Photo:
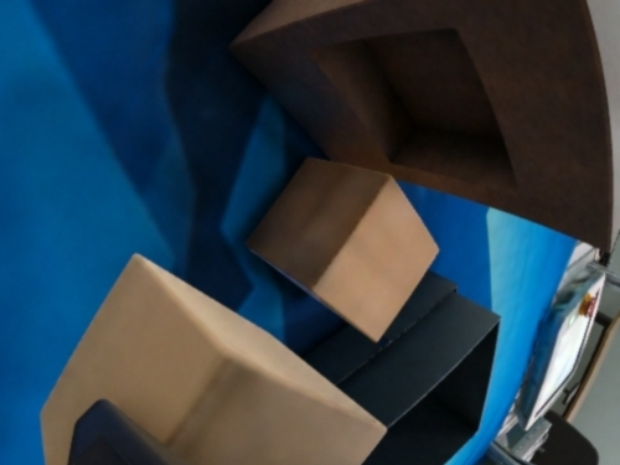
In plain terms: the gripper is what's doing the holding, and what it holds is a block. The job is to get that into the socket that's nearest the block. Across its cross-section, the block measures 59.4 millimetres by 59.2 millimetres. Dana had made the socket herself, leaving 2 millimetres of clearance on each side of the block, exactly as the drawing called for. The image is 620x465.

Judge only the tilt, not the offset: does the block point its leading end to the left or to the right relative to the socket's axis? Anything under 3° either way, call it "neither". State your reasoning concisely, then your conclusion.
Leading end at (258, 339)
30 mm back along its center line: (194, 429)
If it were straight, that would be at (189, 424)
The difference has a component of 7.0 px to the right
At about 3.71 px/mm, that's 7.0 / 3.71 = 1.9 mm
Its back end leans asin(1.9 / 30) = 4° that way, so its leading end points to the left
So: Left
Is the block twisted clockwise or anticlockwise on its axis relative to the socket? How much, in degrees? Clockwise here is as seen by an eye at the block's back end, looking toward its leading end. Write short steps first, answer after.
Across its leading end, its midline runs from (167, 285) to (320, 374)
Matched to the socket, that would run from (166, 285) to (321, 375)
So it's rolled about 1° clockwise
So: 1° clockwise
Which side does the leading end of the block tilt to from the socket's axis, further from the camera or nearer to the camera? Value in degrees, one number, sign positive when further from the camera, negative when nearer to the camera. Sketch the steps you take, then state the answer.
Leading end at (258, 339)
30 mm back along its center line: (194, 429)
If it were straight, that would be at (189, 424)
The difference has a component of 1.6 px nearer to the camera
At about 1.49 px/mm, that's 1.6 / 1.49 = 1.1 mm
Its back end leans asin(1.1 / 30) = 2° that way, so its leading end points further from the camera
So: 2
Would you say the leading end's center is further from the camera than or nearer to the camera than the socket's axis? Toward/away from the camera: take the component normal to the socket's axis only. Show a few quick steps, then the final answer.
Leading end at (258, 339), socket at (415, 114)
Gap along the axis ≈ 87.6 mm
Pushed straight in, it lands at (438, 94)
Its miss has a component of 29.2 px nearer to the camera
Scale that way ≈ 1.73 px/mm
Offset = 29.2 / 1.73 = 16.9 mm
So: Nearer
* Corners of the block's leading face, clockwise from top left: (134, 251), (269, 333), (389, 429), (231, 353)
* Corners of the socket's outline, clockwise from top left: (304, 49), (456, 27), (520, 197), (390, 163)
